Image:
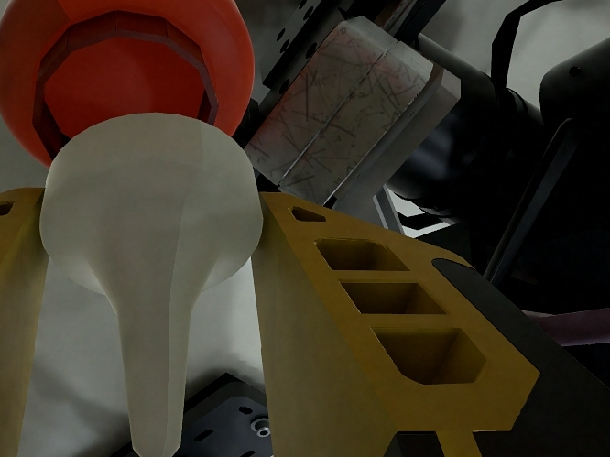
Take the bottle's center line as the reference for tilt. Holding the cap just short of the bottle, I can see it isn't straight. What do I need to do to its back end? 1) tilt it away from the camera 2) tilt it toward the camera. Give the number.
2
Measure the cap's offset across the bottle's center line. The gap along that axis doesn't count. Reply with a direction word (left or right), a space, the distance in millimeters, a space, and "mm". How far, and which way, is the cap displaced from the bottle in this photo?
right 4.2 mm
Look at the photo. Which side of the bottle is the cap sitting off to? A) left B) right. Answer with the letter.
B
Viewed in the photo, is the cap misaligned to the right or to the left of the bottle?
Right
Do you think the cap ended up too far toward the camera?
No
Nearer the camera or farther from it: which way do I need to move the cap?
Nearer the camera.
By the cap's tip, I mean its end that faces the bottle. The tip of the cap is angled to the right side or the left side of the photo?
It is angled to the right side.
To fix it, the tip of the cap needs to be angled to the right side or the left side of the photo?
It needs to be angled to the left side.
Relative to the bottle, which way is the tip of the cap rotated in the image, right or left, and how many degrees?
Right, 2 degrees
